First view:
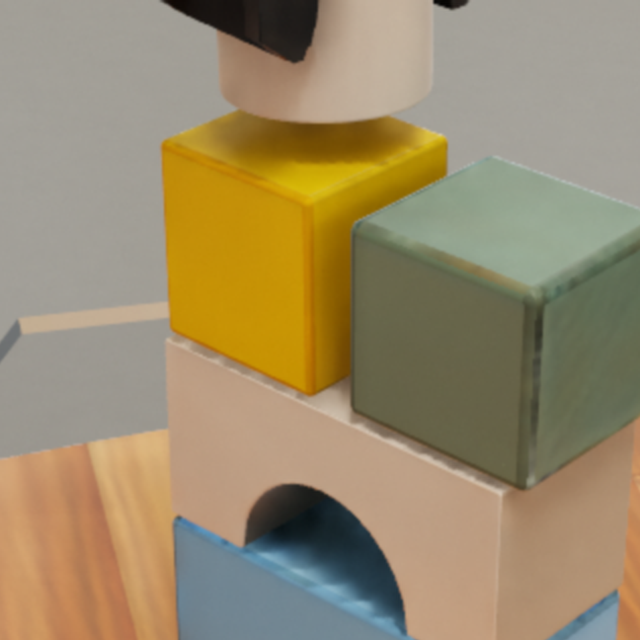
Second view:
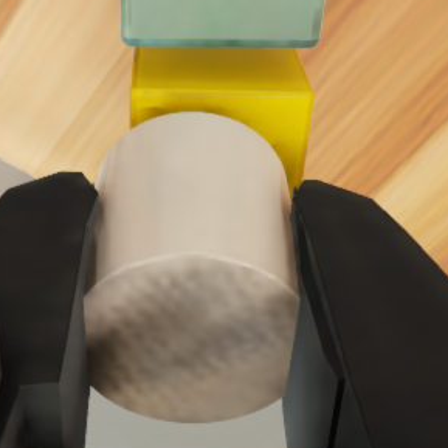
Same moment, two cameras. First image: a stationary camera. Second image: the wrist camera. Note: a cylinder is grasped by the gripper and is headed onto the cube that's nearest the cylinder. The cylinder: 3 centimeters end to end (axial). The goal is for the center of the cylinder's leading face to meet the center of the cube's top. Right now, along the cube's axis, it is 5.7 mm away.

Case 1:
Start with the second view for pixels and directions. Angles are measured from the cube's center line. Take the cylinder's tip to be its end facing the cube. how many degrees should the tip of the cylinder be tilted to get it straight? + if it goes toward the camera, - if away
-2°
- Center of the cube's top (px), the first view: (305, 135)
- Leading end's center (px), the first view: (325, 87)
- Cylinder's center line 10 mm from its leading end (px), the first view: (324, 15)
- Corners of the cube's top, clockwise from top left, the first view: (156, 137), (302, 80), (452, 134), (308, 198)
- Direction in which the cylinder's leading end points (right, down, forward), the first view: [0.00, 0.89, 0.46]
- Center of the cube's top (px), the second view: (217, 171)
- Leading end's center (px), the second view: (191, 192)
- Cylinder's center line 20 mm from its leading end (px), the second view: (191, 286)
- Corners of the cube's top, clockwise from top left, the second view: (127, 89), (317, 94), (295, 243), (127, 240)
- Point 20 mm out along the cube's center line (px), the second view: (225, 253)
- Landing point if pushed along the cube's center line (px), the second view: (190, 171)
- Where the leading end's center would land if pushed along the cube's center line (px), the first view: (326, 126)
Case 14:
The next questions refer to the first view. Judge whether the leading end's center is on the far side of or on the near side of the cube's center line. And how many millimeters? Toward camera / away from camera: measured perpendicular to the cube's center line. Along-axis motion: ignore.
3.1 mm to the far side
